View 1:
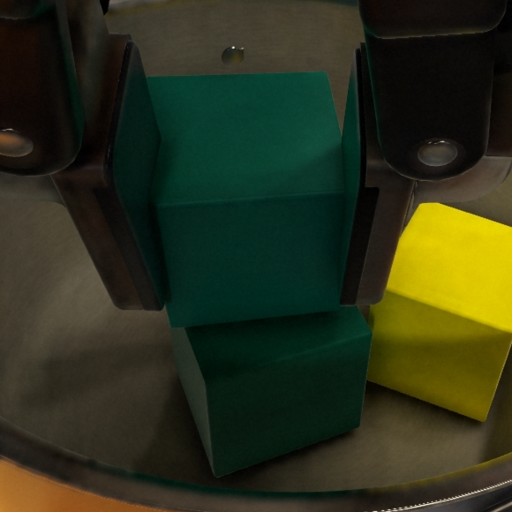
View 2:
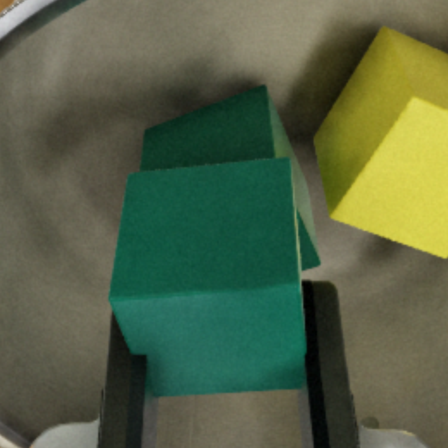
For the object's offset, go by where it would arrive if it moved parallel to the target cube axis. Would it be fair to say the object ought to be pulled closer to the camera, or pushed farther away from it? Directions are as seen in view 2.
pushed

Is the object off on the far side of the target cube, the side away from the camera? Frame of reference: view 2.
No

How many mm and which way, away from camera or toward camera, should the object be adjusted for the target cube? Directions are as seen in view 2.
7 mm away from the camera.

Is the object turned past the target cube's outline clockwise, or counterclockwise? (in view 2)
clockwise

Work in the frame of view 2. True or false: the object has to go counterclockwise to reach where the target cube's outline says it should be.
True.

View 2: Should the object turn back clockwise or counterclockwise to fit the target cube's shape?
counterclockwise

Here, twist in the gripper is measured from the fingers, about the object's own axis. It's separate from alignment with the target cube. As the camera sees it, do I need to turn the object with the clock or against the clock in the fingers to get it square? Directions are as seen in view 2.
with

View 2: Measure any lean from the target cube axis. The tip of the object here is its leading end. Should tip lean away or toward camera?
away

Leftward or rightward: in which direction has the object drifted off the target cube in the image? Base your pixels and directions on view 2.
Leftward

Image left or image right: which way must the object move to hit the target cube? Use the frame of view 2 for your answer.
Image right

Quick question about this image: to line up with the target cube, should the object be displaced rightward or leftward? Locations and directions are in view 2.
It should be displaced rightward.

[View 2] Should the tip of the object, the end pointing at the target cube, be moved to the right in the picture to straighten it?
No

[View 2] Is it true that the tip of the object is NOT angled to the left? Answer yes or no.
yes

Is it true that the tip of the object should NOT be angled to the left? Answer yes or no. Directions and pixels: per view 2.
no
